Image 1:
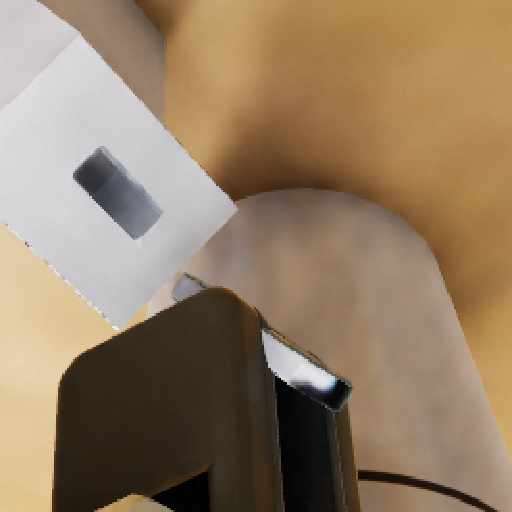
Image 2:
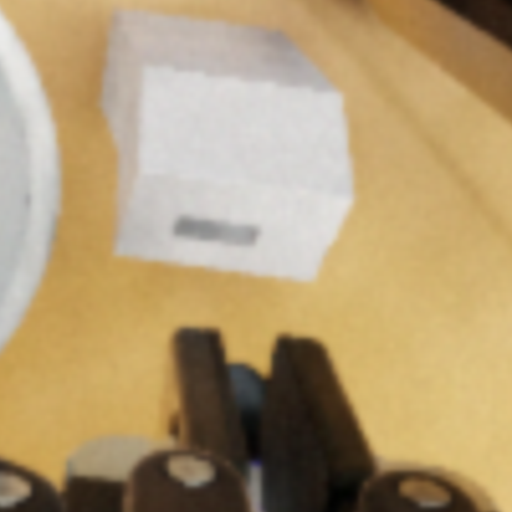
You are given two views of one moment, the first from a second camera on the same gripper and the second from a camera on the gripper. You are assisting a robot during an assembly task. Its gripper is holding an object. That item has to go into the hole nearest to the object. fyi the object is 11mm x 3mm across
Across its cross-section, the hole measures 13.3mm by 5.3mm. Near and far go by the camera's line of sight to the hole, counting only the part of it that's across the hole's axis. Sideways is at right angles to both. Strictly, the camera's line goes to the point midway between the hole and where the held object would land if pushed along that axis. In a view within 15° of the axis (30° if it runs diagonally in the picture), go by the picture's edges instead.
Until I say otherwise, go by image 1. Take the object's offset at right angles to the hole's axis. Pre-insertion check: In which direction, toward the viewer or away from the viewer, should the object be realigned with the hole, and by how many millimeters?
Away from the viewer, 1.7 mm
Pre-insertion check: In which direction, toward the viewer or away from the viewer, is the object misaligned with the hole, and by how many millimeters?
Toward the viewer, 1.7 mm
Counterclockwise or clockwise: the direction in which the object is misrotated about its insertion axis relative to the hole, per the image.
counterclockwise
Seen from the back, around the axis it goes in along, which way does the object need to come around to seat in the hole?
Clockwise
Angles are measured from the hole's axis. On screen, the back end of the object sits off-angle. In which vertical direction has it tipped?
Up
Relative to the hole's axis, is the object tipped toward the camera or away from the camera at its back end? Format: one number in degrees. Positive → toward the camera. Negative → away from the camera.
-3
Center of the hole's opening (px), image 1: (119, 193)
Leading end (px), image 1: (193, 292)
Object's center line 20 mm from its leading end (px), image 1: (304, 371)
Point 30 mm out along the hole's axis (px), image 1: (234, 300)
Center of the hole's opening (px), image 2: (215, 231)
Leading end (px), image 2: (234, 366)
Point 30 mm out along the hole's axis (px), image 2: (220, 396)
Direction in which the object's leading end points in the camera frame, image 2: [0.11, -0.81, 0.58]
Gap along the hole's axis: 26.1 mm
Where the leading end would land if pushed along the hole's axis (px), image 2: (229, 223)
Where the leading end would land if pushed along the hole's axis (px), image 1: (97, 199)
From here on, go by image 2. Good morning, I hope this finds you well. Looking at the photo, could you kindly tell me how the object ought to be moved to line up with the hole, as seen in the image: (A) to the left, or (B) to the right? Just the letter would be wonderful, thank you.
A
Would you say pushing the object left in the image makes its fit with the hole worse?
No
